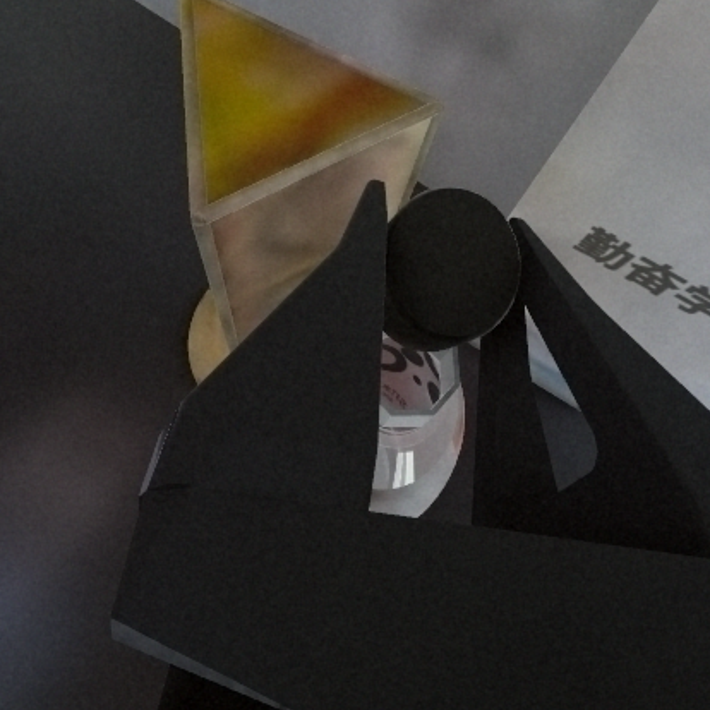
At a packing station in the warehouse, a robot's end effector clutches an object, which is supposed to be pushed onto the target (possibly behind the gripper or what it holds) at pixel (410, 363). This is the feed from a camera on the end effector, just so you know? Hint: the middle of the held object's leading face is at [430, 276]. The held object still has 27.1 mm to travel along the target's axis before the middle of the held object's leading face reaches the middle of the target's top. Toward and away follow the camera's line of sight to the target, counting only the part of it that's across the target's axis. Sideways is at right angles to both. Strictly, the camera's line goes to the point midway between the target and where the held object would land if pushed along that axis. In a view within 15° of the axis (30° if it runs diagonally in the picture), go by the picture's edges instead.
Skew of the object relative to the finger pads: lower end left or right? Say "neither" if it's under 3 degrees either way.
neither
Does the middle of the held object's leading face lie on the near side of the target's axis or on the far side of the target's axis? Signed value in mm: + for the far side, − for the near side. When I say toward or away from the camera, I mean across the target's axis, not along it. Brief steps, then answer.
Lower end at [430, 276], target at [410, 363]
Gap along the axis ≈ 27.1 mm
Pushed straight on, it lands at [405, 321]
Its miss has a component of 33.2 px to the far side
Scale that way ≈ 3.65 px/mm
Offset = 33.2 / 3.65 = 9.1 mm
Answer: +9.1
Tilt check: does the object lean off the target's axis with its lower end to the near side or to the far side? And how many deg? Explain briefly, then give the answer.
Lower end at [430, 276]
10 mm back along its center line: [445, 267]
If it were straight, that would be at [441, 256]
The difference has a component of 6.7 px to the near side
At about 4.09 px/mm, that's 6.7 / 4.09 = 1.6 mm
Its upper end leans asin(1.6 / 10) = 9° that way, so its lower end points to the far side
Answer: far side, 9 degrees
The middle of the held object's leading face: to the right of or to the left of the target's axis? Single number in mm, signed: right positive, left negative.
-6.7
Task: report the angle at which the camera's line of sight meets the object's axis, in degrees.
22 degrees
